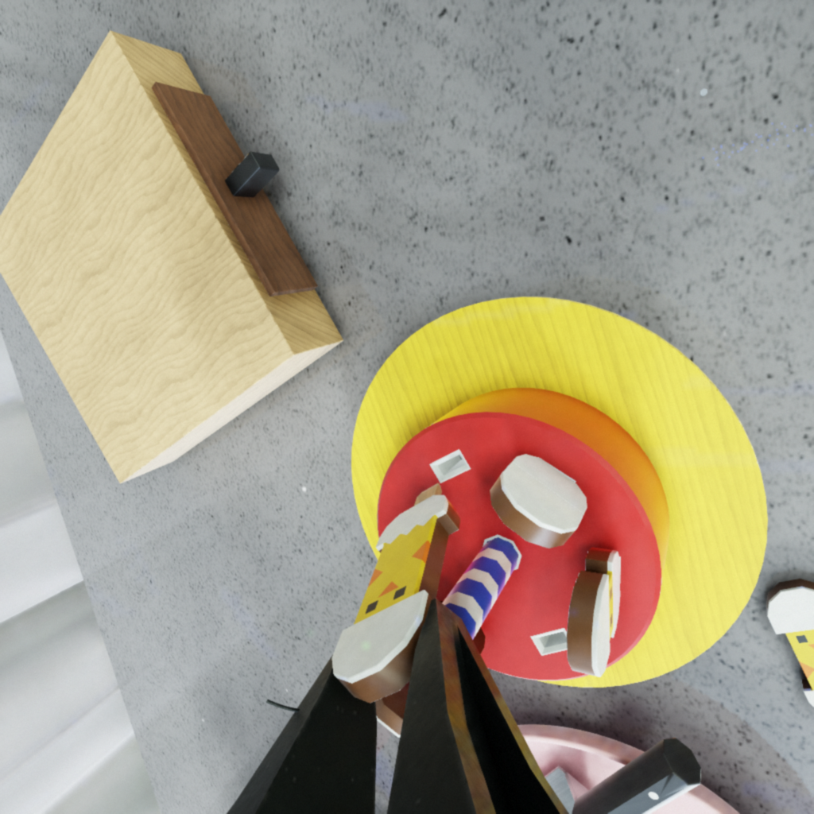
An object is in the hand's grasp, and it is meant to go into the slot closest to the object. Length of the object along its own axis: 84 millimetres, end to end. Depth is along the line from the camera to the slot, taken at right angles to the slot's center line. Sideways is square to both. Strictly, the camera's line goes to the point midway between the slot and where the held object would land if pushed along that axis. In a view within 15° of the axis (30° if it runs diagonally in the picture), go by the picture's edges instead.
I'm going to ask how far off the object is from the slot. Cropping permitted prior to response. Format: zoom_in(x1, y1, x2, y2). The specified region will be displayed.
zoom_in(340, 430, 490, 580)
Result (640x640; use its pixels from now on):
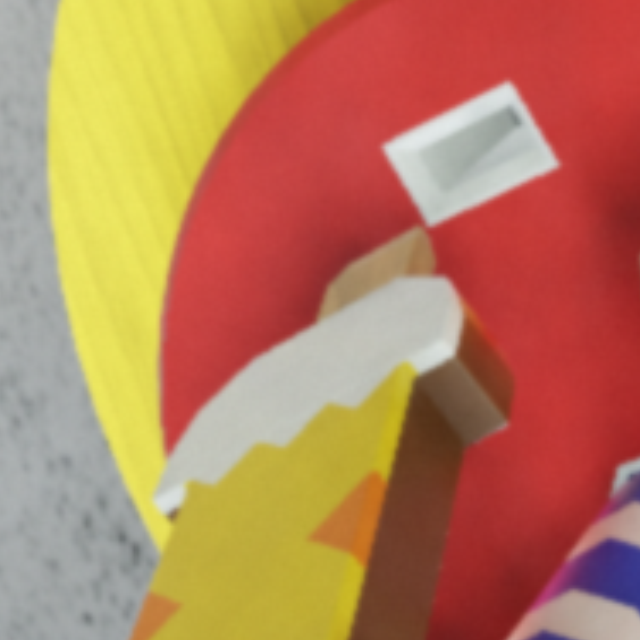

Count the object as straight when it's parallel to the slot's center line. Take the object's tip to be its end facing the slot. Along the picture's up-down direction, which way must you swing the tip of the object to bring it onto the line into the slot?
Downward

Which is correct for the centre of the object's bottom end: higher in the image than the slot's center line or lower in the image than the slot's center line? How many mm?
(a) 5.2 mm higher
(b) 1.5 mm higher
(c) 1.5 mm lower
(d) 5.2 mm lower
c

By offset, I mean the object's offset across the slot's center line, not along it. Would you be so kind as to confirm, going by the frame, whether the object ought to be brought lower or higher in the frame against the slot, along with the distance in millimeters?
Higher, 1.5 mm

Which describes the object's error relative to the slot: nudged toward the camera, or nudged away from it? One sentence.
It's nudged away from the camera.

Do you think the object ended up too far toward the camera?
No

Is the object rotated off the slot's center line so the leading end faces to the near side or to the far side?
Far side

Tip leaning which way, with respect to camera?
Away from the camera.

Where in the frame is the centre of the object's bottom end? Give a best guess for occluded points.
(388, 251)

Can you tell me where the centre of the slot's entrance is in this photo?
(469, 155)

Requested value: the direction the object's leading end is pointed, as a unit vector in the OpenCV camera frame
[0.18, -0.36, 0.91]

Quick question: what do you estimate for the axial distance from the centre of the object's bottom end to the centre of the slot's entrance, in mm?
9.5

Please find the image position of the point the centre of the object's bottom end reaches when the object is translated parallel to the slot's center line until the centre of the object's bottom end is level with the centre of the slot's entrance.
(437, 207)
